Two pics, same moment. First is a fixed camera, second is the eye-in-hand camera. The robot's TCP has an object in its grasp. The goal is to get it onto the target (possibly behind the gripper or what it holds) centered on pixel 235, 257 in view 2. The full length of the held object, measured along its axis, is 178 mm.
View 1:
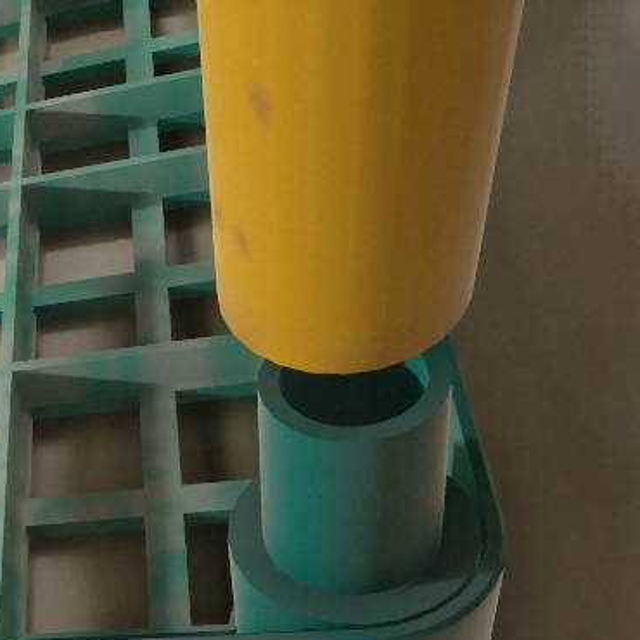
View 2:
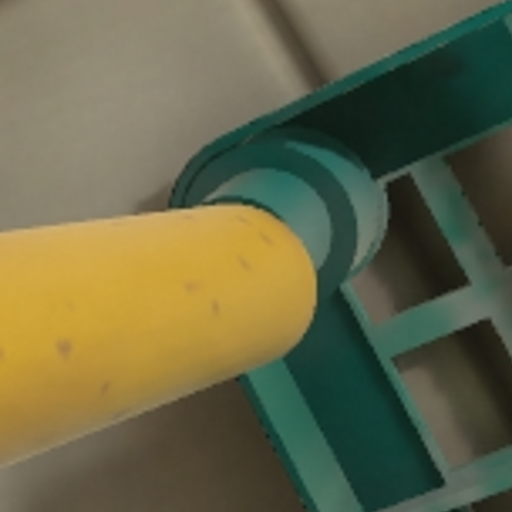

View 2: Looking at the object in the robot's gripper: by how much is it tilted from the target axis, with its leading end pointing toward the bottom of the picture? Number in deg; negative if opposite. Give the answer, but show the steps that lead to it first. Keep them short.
Leading end at [233, 285]
50 mm back along its center line: [97, 320]
If it were straight, that would be at [131, 380]
The difference has a component of 55.0 px toward the top of the picture
At about 9.97 px/mm, that's 55.0 / 9.97 = 5.5 mm
Its tail end leans asin(5.5 / 50) = 6° that way, so its leading end points toward the bottom of the picture
Final answer: 6
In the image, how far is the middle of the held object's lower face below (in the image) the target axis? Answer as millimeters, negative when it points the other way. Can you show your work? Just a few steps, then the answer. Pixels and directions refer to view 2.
Leading end at [233, 285], target at [235, 257]
Gap along the axis ≈ 9.4 mm
Pushed straight on, it lands at [249, 271]
Its miss has a component of 12.4 px toward the bottom of the picture
Scale that way ≈ 7.93 px/mm
Offset = 12.4 / 7.93 = 1.6 mm
Final answer: 1.6
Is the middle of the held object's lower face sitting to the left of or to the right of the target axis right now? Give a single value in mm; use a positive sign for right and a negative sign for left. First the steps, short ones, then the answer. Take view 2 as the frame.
Leading end at [233, 285], target at [235, 257]
Gap along the axis ≈ 9.4 mm
Pushed straight on, it lands at [249, 271]
Its miss has a component of 13.9 px right
Scale that way ≈ 8.21 px/mm
Offset = 13.9 / 8.21 = 1.7 mm
Final answer: 1.7
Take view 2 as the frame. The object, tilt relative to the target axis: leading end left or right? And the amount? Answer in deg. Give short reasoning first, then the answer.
Leading end at [233, 285]
50 mm back along its center line: [97, 320]
If it were straight, that would be at [131, 380]
The difference has a component of 36.5 px left
At about 10.08 px/mm, that's 36.5 / 10.08 = 3.6 mm
Its tail end leans asin(3.6 / 50) = 4° that way, so its leading end points right
Final answer: 4 deg right
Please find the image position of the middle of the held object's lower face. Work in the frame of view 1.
[340, 282]
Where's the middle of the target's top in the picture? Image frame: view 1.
[352, 377]
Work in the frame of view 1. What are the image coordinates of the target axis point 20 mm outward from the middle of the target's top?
[355, 195]
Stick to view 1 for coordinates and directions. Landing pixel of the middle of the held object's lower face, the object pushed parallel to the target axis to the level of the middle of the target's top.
[340, 361]
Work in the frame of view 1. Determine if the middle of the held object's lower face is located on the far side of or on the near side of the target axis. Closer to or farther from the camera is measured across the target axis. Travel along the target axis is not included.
far side
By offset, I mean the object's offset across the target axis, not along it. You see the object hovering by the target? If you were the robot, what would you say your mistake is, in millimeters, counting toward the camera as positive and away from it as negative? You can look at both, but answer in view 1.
-2.1 mm
